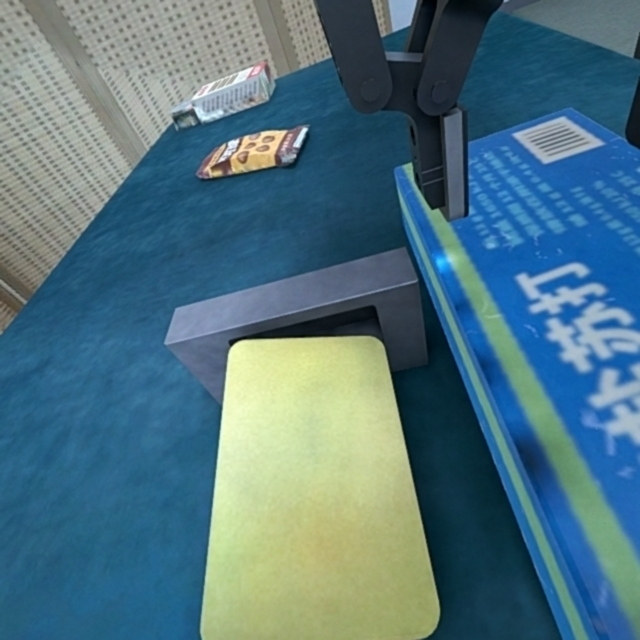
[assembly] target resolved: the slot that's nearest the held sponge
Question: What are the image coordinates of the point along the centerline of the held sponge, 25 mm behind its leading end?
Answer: (309, 397)
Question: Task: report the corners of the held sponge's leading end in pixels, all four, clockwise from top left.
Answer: (236, 338), (375, 333), (367, 362), (243, 367)
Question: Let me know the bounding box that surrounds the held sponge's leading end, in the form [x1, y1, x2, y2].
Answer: [236, 333, 375, 367]
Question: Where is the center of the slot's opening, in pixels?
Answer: (307, 342)
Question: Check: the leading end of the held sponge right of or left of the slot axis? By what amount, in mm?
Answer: 0.6 mm left
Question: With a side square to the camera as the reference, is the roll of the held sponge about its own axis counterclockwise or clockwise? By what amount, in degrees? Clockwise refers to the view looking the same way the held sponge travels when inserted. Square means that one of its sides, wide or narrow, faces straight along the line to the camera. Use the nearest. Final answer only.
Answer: 2° clockwise
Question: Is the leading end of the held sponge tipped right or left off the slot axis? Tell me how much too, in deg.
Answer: 1° left
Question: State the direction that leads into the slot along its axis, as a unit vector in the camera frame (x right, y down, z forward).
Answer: [-0.06, -0.71, 0.70]
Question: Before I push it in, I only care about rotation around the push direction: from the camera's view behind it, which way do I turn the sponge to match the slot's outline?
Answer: Counterclockwise
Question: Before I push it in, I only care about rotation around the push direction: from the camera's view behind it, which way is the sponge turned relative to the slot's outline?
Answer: Clockwise
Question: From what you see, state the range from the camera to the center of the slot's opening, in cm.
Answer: 18.8 cm
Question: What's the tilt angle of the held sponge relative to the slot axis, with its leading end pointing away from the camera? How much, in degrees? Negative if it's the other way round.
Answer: -7
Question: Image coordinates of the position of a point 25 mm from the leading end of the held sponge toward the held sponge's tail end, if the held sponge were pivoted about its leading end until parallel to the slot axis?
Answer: (308, 393)
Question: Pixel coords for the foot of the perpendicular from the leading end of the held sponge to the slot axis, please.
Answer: (308, 351)
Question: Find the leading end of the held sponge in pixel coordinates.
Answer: (306, 351)
